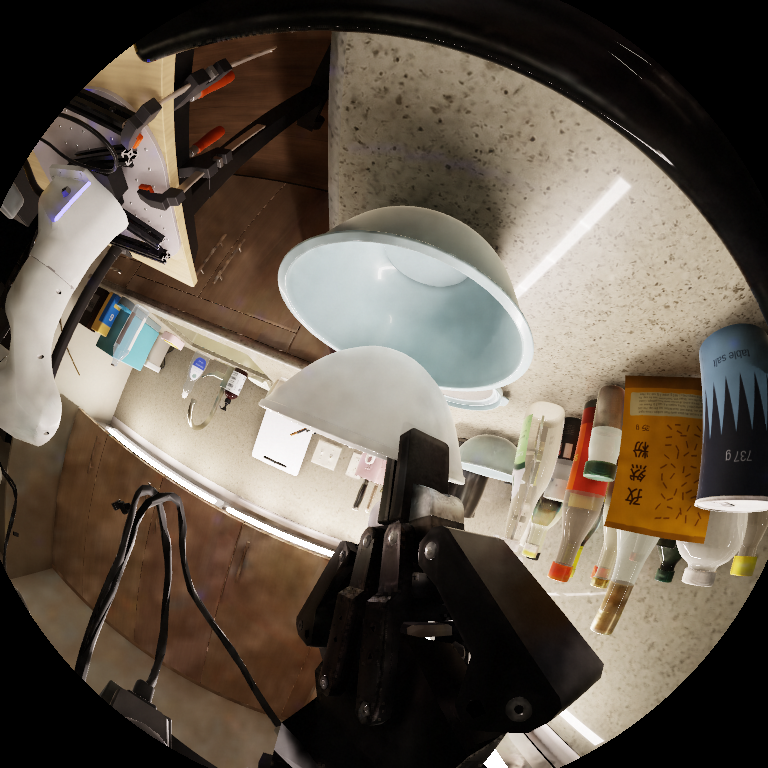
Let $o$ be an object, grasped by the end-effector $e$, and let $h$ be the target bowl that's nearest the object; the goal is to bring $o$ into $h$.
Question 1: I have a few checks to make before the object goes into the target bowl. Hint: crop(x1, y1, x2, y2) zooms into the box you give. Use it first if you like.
crop(220, 140, 640, 560)
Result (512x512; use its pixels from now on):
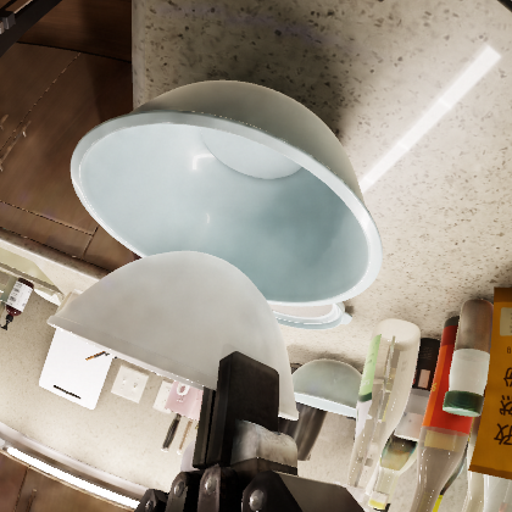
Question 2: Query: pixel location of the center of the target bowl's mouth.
[217, 235]
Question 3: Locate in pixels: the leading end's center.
[212, 266]
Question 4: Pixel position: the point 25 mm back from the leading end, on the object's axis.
[195, 309]
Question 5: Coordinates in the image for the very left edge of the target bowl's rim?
[85, 188]
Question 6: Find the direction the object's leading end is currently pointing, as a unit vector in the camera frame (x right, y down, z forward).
[0.35, -0.90, 0.26]
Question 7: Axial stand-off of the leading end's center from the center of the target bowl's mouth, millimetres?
22 mm
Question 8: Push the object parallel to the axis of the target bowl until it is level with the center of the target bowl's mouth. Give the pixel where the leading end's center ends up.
[225, 231]
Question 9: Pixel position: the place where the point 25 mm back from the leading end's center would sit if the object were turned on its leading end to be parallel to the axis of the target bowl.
[195, 309]
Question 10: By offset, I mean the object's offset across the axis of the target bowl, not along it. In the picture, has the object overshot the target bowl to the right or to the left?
It has overshot to the right.
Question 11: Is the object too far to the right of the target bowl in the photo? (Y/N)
Y
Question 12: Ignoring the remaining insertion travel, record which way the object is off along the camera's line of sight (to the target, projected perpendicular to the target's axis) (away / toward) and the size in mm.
Toward, 9 mm
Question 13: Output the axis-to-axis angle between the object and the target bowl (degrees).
0.8 degrees
